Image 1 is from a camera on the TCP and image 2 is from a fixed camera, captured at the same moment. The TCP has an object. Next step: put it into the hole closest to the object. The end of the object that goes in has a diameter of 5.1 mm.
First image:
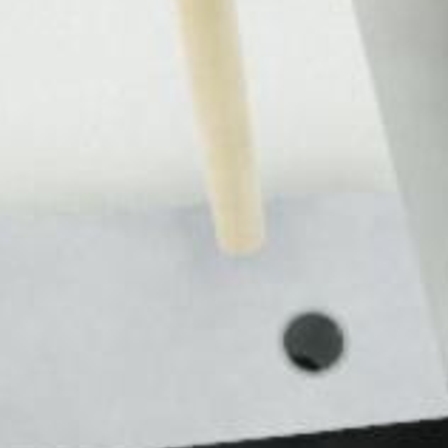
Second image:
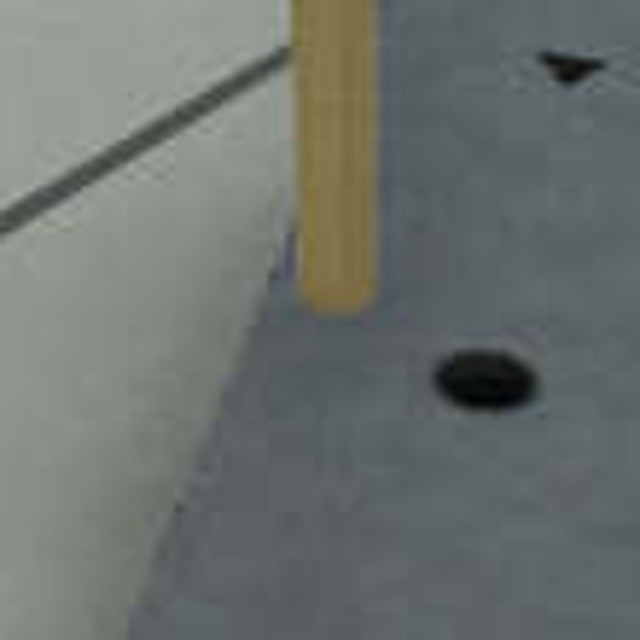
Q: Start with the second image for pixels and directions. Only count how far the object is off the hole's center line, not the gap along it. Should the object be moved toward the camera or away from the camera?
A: away from the camera

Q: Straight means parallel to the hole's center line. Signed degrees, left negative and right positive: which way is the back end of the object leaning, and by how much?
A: -3.4°

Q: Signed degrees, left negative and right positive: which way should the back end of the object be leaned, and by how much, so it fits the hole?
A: +3.4°

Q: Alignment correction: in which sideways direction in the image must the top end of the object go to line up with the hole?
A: Right

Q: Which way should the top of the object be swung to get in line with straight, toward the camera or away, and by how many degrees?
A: Away from the camera, 7.7°

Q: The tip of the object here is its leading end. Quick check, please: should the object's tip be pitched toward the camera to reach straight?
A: Yes

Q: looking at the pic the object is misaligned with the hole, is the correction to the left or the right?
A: to the right
